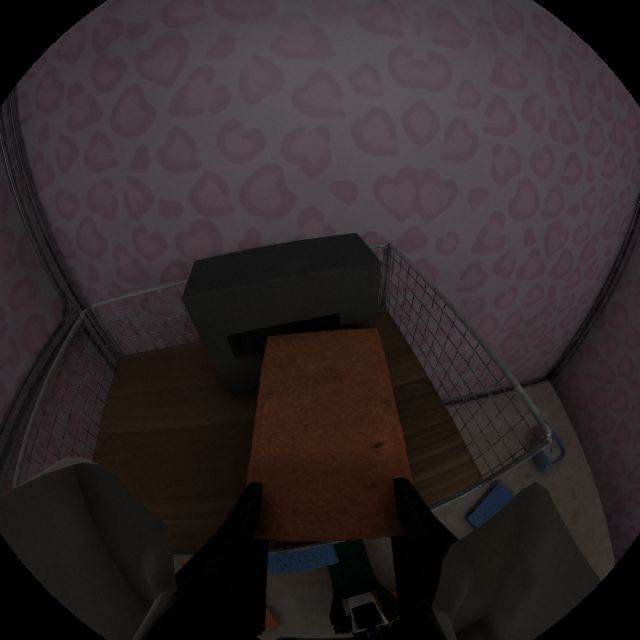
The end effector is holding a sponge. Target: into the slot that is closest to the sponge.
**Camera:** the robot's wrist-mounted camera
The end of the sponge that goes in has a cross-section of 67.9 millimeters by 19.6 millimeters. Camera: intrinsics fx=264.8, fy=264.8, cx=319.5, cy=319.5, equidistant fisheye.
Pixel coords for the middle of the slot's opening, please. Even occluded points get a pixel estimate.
(285, 337)
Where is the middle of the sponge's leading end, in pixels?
(322, 340)
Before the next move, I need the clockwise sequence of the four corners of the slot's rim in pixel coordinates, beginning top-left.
(225, 334), (339, 313), (339, 339), (235, 359)
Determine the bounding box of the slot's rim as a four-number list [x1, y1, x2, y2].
[225, 313, 339, 359]
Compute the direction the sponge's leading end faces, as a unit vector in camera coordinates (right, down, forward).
[-0.02, -0.65, 0.76]
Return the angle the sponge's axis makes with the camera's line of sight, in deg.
45
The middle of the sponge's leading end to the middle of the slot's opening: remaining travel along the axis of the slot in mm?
7.5 mm
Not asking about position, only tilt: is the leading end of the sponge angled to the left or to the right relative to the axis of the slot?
Right
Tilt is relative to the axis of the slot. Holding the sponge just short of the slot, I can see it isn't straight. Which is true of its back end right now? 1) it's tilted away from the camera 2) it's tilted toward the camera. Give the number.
2
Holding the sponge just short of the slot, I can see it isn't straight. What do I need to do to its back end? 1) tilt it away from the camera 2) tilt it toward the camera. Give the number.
1
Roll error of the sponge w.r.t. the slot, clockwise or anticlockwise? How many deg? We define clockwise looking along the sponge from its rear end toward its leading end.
1 degree anticlockwise
